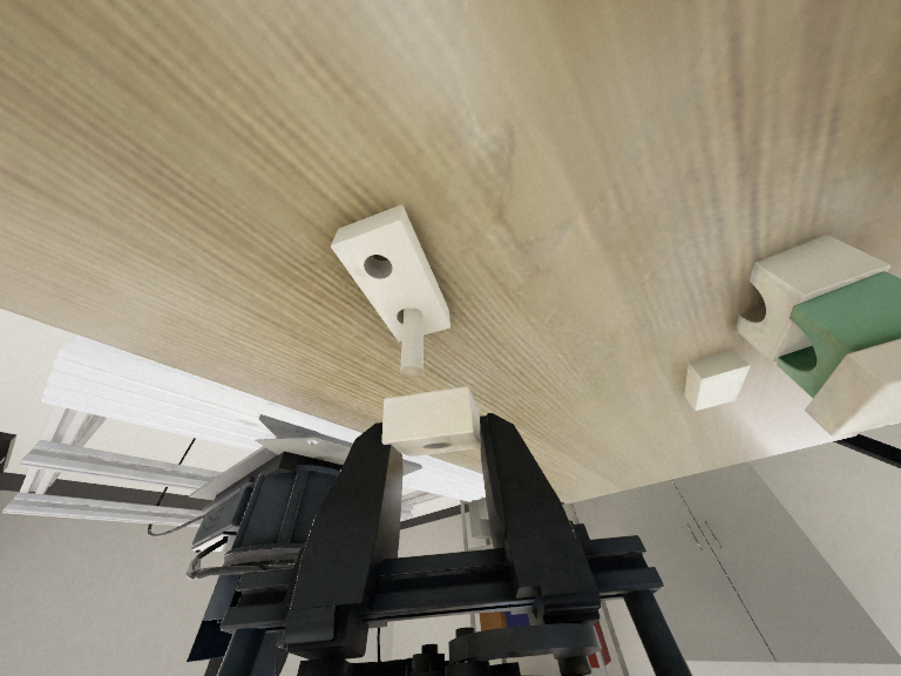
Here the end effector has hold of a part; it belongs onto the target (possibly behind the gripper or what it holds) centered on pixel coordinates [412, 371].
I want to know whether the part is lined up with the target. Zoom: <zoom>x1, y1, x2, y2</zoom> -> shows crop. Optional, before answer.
<zoom>350, 340, 510, 500</zoom>
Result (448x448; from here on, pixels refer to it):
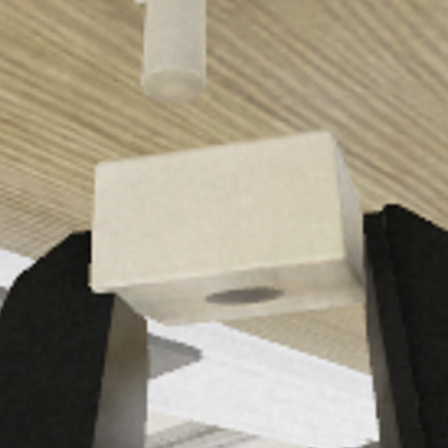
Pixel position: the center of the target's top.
(174, 87)
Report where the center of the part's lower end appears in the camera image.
(238, 180)
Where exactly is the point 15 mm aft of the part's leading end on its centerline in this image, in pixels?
(244, 297)
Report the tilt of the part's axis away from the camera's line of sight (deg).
71.5°
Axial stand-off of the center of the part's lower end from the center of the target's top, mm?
13.4 mm
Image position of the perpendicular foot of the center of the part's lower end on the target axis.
(172, 170)
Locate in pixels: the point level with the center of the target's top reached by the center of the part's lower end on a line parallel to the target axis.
(234, 99)
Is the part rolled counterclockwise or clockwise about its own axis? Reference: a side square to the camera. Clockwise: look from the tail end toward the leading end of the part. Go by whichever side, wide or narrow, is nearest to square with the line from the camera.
Counterclockwise
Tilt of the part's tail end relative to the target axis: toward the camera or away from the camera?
Away
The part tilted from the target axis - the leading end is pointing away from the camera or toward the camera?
Toward
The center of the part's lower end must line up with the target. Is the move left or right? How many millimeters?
Left, 8.8 mm
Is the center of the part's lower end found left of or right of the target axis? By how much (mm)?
Right, 8.8 mm
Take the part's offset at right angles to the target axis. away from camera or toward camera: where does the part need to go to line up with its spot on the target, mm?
toward camera, 3.3 mm
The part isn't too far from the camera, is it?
Yes, it is.
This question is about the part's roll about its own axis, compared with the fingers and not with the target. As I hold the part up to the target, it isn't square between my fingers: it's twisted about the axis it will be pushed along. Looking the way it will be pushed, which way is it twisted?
Counterclockwise
